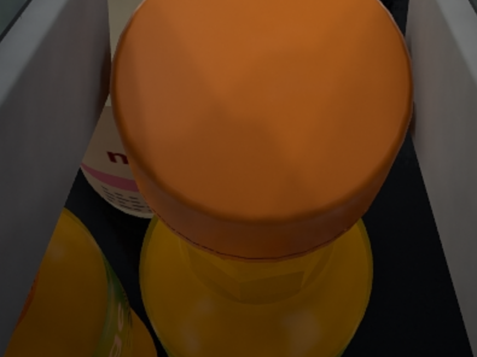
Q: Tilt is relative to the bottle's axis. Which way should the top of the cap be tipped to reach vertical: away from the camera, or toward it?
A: away

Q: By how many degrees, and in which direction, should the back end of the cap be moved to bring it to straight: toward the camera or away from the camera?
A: 3°, away from the camera

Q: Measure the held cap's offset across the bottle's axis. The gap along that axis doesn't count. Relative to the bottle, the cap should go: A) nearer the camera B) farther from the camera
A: B
